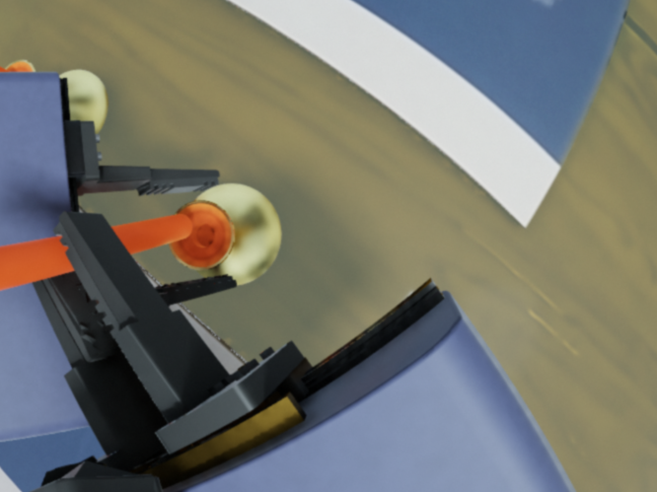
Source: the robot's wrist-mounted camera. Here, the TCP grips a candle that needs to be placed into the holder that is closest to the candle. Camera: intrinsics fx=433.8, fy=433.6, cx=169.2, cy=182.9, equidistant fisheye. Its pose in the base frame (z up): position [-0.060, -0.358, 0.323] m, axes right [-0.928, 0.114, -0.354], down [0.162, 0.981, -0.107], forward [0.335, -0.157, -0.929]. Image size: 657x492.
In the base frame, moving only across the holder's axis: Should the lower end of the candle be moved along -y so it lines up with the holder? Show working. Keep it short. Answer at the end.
Move toward the bottom of the picture ≈ 4.3 mm, along [0.14, 0.99, 0.00]
Move to the far side ≈ -3.4 mm, along [0.99, -0.14, 0.00]
y: 4.3 × 0.99 + -3.4 × -0.14 = 4.7 mm
Final answer: no

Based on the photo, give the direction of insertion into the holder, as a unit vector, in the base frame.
[0.00, 0.00, -1.00]

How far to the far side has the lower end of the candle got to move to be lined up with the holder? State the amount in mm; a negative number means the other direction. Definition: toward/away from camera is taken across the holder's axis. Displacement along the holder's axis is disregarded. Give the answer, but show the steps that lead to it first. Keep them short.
Leading end at (181, 226), holder at (200, 235)
Gap along the axis ≈ 18.2 mm
Pushed straight in, it lands at (193, 226)
Its miss has a component of 6.4 px to the far side
Scale that way ≈ 1.91 px/mm
Offset = 6.4 / 1.91 = 3.4 mm
Final answer: -3.4

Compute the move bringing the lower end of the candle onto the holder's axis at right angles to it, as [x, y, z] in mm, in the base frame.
[-2.7, 4.7, 0.0]

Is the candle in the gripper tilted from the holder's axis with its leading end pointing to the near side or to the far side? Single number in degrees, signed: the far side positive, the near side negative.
-6

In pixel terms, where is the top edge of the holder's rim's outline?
(200, 204)

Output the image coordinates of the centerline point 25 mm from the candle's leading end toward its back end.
(156, 232)

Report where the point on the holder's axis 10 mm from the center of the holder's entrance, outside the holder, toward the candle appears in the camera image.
(193, 235)

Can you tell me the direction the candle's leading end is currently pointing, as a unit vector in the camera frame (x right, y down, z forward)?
[0.45, -0.02, 0.89]

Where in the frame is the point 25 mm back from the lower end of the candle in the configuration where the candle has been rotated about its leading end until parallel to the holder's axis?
(161, 225)

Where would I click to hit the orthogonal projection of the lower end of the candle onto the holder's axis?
(188, 235)
